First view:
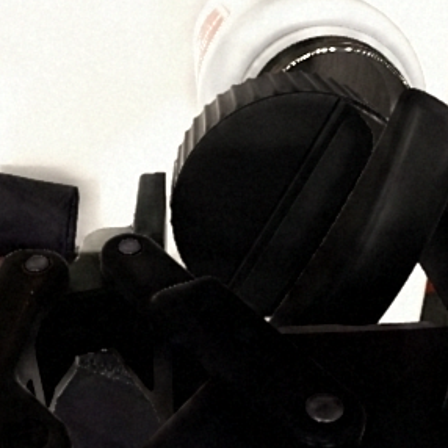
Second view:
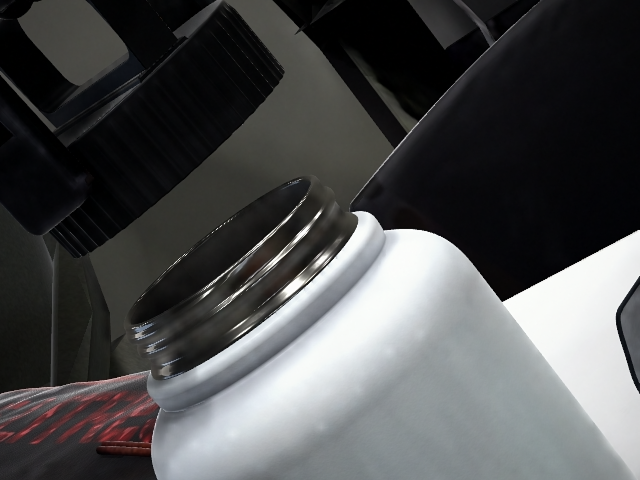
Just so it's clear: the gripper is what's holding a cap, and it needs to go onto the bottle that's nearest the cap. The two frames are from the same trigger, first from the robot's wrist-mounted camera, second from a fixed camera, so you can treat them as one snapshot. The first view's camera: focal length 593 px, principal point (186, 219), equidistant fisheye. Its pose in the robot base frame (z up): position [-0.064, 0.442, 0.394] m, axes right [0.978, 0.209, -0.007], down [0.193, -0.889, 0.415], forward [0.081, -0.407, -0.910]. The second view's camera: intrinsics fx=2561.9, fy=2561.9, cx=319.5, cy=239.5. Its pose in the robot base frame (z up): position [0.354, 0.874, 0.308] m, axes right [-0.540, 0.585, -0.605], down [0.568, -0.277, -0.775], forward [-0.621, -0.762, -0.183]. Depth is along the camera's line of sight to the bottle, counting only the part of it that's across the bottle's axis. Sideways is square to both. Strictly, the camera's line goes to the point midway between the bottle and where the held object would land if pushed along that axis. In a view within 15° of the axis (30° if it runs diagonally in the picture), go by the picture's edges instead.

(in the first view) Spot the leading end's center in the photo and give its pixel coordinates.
(286, 180)

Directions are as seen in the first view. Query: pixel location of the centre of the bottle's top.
(338, 132)

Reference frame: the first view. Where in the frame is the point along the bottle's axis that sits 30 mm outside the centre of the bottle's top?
(363, 163)

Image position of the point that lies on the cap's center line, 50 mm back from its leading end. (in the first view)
(322, 273)

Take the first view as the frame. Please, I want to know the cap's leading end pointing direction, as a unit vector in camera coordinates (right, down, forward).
[-0.02, -0.48, 0.88]

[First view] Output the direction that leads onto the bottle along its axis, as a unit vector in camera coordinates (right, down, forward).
[0.01, -0.42, 0.91]

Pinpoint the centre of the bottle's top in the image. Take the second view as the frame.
(218, 249)

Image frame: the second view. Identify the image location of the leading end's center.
(179, 164)

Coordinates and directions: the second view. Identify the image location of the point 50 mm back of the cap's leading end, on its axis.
(39, 9)

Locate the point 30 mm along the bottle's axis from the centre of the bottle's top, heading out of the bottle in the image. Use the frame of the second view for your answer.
(139, 149)

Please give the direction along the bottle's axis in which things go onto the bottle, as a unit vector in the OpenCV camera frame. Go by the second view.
[0.60, 0.78, 0.18]

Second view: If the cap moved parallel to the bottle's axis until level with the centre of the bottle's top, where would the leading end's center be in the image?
(227, 224)

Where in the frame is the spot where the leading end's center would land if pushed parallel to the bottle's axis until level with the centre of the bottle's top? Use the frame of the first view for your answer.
(277, 160)

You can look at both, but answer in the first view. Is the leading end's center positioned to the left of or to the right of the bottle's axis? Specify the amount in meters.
Left, 0.0221 m

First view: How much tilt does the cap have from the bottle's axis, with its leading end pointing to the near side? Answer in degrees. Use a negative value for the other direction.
4.0

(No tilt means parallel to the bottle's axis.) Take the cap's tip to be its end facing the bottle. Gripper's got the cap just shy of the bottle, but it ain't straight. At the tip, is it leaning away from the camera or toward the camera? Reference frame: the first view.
Toward

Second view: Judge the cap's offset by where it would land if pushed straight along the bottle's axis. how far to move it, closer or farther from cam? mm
closer, 21.6 mm

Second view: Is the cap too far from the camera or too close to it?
Too far from the camera, by 21.6 mm.
